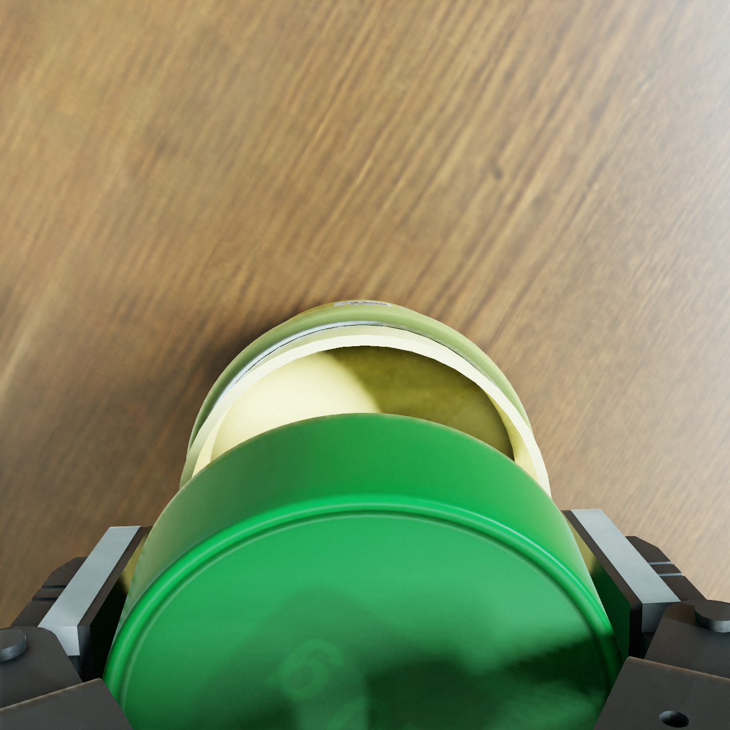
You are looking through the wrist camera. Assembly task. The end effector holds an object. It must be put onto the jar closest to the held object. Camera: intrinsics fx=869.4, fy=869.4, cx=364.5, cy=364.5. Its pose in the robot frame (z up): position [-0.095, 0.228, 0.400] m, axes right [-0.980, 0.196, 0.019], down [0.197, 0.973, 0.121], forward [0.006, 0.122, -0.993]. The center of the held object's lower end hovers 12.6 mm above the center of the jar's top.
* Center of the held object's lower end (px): (360, 623)
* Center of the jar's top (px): (364, 522)
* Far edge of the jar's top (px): (372, 701)
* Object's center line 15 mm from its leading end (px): (364, 691)
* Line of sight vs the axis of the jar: 17°
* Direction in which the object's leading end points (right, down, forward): [-0.03, -0.33, 0.94]
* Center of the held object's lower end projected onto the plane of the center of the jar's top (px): (359, 591)
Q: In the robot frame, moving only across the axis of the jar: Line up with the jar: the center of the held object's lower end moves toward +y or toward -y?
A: -y
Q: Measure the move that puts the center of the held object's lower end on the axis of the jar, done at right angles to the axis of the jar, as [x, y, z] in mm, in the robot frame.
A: [-3.1, -11.3, 0.0]
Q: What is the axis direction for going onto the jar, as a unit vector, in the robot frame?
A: [0.00, 0.00, -1.00]
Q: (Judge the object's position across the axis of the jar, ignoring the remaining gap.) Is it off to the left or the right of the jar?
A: left
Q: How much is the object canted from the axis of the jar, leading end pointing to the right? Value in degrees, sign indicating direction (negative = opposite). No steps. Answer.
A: 0
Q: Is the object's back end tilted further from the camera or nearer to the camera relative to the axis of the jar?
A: Further
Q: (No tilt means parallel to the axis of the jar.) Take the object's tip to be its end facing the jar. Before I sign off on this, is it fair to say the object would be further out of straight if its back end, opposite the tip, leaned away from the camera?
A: Yes
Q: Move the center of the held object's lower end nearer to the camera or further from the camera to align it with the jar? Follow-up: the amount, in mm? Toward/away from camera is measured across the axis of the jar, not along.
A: 12 mm nearer
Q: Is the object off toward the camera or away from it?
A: away
